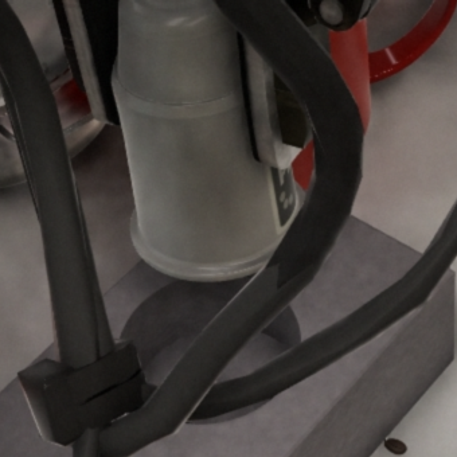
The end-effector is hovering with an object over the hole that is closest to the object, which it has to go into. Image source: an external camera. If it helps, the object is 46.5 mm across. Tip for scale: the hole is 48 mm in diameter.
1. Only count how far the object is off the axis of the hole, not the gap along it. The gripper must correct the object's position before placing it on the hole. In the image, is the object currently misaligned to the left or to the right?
To the right
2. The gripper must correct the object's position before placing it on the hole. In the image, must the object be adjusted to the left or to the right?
To the left
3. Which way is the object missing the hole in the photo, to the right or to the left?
It's missing it to the right.
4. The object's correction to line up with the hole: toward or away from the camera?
Toward
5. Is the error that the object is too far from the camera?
Yes
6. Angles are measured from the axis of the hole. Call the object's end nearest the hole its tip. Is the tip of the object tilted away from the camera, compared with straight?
No
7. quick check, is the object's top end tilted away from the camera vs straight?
yes
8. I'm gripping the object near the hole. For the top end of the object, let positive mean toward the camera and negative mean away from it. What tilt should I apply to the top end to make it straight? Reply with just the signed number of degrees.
9
